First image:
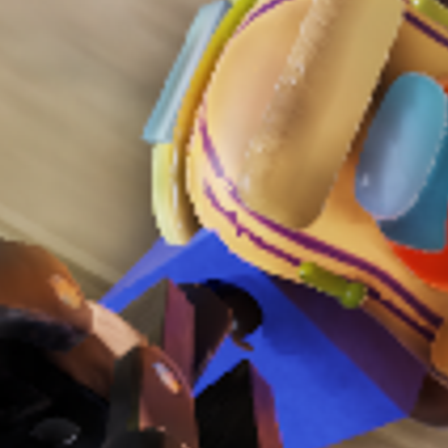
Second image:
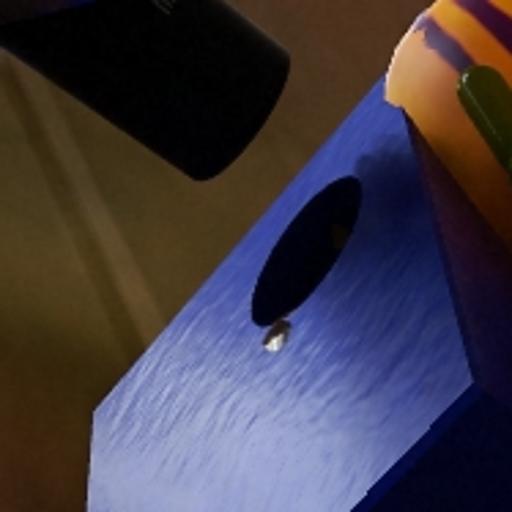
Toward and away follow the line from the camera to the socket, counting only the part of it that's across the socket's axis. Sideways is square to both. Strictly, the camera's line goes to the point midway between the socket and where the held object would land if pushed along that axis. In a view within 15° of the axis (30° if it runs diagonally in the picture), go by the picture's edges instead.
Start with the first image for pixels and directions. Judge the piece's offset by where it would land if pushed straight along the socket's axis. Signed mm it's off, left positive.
4.5 mm
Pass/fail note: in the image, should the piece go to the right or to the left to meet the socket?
To the right
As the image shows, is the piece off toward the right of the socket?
No
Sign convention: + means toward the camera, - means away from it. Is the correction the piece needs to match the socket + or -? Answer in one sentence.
The correction is -.
